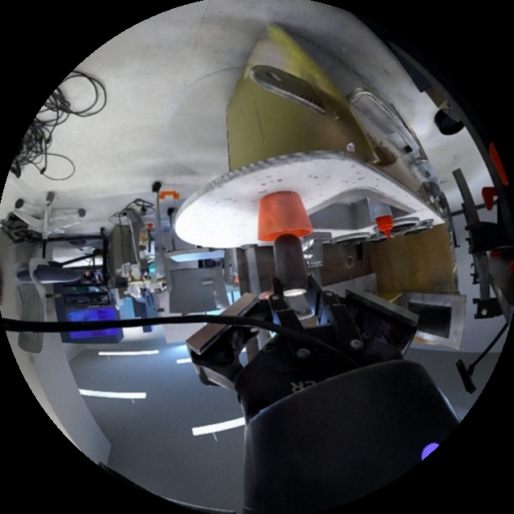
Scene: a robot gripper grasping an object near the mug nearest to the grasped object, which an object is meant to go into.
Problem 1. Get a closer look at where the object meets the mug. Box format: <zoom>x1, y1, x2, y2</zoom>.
<zoom>210, 210, 330, 330</zoom>
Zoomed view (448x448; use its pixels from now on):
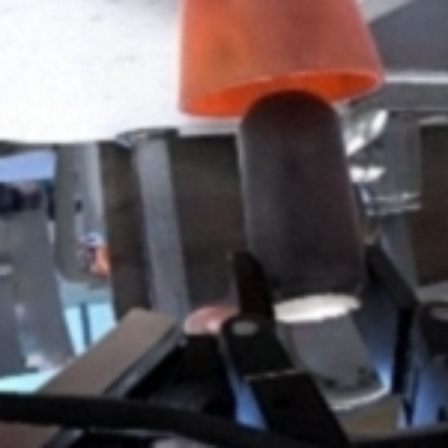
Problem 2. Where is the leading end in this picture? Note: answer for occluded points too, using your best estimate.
[286, 114]
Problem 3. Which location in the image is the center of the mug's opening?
[282, 97]
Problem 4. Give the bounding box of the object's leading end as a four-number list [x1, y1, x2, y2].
[241, 88, 331, 137]
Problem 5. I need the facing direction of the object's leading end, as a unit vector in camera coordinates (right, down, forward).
[-0.05, -0.89, 0.46]
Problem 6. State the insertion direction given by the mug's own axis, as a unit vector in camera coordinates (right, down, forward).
[-0.12, -0.99, 0.09]
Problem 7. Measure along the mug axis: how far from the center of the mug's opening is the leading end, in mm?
4.6 mm
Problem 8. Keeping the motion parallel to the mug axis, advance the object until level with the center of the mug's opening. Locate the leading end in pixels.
[284, 97]
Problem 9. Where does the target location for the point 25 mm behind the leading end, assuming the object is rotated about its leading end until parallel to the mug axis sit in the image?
[299, 205]
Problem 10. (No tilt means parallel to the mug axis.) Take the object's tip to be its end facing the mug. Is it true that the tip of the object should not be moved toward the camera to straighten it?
No
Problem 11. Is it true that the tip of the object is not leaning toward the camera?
Yes
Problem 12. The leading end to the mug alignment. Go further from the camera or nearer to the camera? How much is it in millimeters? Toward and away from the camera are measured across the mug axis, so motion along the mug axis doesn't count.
Unclear from this view: somewhere between 15.0 mm nearer and 3.0 mm further. A closer look or another angle would help.
